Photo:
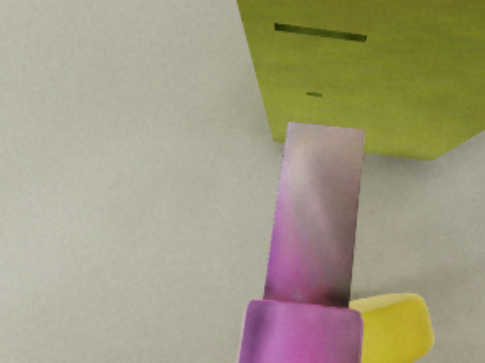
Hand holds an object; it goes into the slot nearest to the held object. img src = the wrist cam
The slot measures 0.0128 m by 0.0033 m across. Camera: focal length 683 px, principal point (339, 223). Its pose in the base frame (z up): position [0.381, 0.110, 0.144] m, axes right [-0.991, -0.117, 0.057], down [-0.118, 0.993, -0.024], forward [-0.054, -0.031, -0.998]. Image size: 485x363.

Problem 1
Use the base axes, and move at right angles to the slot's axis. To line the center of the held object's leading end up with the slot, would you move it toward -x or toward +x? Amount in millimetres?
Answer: +x, 2.4 mm

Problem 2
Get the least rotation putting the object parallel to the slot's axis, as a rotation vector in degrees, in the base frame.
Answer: [-21, 0, 0]

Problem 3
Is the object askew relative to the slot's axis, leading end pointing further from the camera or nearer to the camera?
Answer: further

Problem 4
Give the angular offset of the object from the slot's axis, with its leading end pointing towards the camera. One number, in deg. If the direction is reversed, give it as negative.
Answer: -21

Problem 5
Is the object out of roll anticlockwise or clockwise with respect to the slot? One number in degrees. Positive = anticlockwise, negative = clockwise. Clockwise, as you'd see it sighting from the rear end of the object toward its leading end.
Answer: +2

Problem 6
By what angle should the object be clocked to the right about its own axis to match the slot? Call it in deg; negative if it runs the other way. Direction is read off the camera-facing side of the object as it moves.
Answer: +2

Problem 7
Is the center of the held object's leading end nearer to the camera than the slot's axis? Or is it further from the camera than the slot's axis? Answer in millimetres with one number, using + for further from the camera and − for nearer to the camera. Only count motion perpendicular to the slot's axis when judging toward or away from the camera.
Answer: +2.8

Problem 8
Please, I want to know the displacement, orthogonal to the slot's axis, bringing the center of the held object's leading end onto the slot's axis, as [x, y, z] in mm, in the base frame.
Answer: [2.4, 0.0, 2.8]

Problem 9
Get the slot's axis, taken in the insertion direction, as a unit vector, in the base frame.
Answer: [0.00, -1.00, 0.00]
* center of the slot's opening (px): (320, 32)
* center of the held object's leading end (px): (326, 127)
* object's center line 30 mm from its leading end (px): (302, 334)
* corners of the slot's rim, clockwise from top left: (273, 22), (367, 35), (365, 42), (274, 30)
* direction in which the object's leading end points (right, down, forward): [0.09, -0.92, 0.38]
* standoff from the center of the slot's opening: 12.5 mm
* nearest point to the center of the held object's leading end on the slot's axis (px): (309, 122)
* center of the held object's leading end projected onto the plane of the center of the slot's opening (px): (336, 41)
